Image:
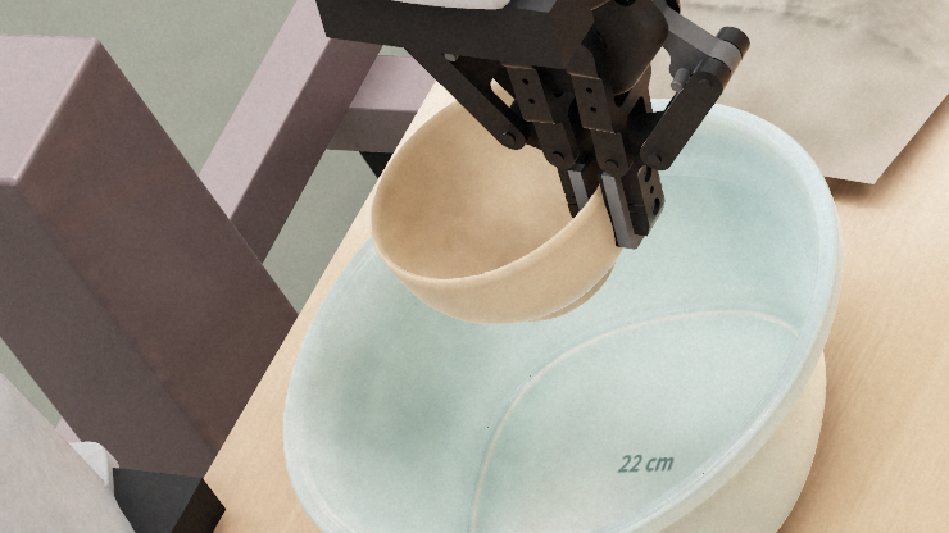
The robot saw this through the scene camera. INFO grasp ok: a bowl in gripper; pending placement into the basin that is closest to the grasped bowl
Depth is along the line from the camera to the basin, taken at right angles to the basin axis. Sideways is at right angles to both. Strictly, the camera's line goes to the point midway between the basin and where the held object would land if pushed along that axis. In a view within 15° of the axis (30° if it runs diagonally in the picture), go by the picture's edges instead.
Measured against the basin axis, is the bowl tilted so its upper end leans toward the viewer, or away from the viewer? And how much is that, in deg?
0.9° away
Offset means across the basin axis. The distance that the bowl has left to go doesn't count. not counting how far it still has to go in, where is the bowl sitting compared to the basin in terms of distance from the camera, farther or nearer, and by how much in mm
farther, 4.1 mm
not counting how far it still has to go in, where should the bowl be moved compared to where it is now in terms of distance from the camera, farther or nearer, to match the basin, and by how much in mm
nearer, 4.1 mm
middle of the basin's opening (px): (553, 328)
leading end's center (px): (557, 270)
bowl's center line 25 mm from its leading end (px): (527, 225)
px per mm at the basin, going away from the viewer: 1.8
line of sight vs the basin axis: 49.4°
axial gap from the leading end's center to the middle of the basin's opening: 18.7 mm
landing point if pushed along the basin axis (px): (579, 302)
